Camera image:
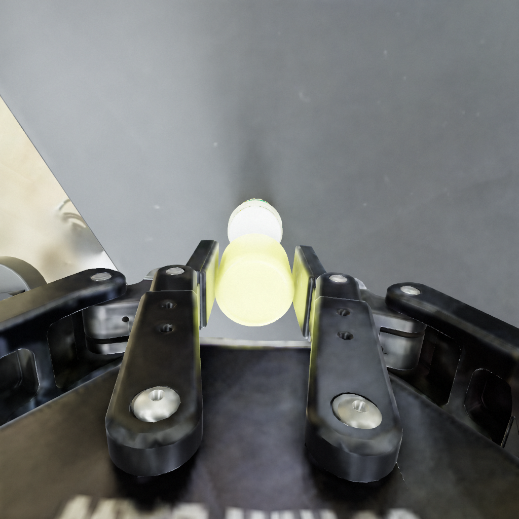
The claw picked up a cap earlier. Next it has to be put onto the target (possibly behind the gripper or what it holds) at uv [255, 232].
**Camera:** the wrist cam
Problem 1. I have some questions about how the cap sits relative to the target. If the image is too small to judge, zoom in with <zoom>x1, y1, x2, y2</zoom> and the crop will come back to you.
<zoom>180, 170, 360, 350</zoom>
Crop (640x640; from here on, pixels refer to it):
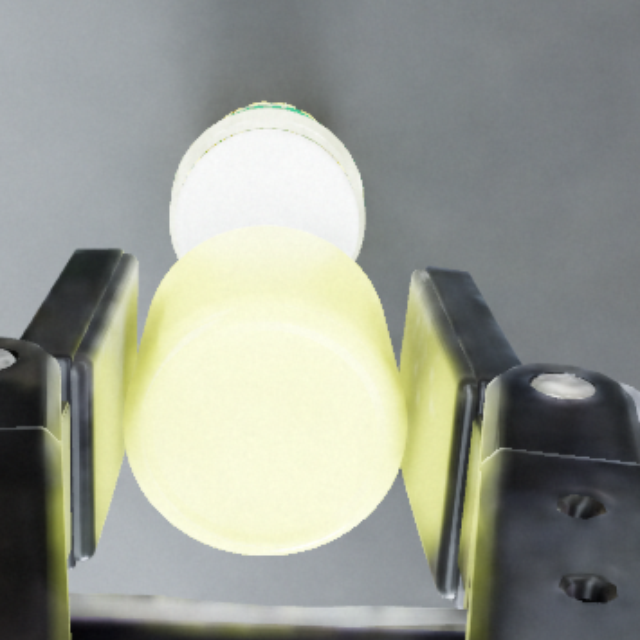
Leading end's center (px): [266, 341]
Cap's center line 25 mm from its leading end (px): [265, 419]
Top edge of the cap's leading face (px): [265, 224]
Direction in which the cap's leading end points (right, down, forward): [-0.01, -0.33, 0.95]
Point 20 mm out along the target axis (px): [266, 241]
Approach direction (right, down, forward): [-0.01, -0.18, 0.98]
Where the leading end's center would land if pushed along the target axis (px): [266, 326]
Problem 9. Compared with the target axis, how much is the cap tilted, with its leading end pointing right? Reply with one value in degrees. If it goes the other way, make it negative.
0
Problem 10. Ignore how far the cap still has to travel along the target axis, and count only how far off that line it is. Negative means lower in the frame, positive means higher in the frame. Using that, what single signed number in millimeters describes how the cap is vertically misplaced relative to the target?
-14 mm
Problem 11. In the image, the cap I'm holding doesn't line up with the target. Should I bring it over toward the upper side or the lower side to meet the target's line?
upper
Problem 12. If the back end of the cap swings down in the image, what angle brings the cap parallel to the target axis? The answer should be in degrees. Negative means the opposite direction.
-8
